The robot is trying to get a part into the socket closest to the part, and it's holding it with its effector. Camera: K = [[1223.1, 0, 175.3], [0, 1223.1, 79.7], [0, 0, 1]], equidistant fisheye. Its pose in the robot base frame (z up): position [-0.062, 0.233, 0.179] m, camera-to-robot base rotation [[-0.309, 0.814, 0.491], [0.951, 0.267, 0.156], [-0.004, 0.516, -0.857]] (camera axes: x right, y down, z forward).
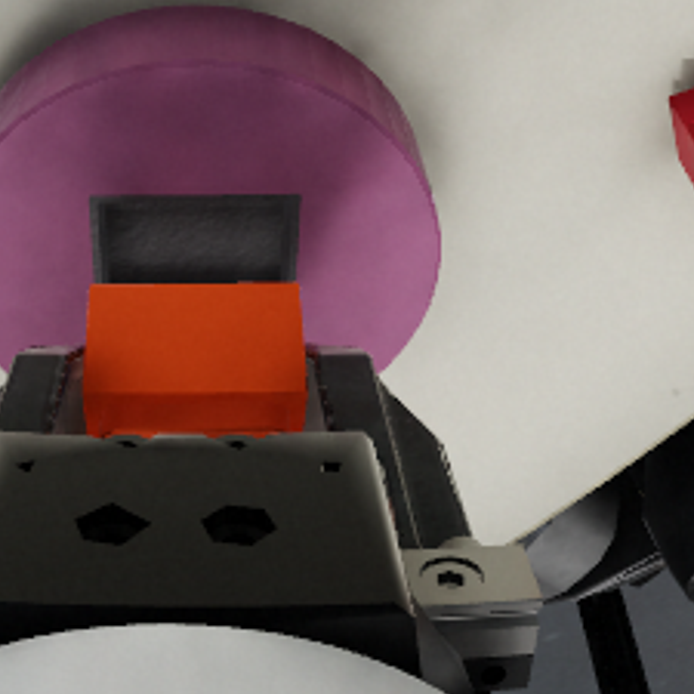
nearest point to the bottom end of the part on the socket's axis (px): (196, 357)
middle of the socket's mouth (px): (195, 276)

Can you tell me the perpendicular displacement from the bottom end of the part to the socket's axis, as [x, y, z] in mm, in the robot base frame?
[2.2, 1.0, 0.0]
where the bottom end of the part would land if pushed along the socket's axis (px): (193, 265)
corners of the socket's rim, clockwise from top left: (97, 202), (292, 200), (284, 342), (106, 344)

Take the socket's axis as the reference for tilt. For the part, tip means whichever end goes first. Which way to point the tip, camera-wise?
Away from the camera.

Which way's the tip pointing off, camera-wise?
Toward the camera.
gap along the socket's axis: 0.020 m
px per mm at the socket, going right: 5.8

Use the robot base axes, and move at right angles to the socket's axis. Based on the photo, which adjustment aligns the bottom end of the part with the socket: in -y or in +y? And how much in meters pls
0.001 m +y
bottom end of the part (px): (194, 346)
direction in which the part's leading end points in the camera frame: [0.01, -0.64, 0.77]
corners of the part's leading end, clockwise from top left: (89, 283), (299, 281), (288, 401), (101, 402)

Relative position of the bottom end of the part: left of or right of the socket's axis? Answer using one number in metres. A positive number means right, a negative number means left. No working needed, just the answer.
0.000

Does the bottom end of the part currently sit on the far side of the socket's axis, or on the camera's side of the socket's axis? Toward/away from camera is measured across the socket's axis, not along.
camera's side

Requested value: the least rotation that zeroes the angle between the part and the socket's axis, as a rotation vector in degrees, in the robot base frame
[3, -9, 0]
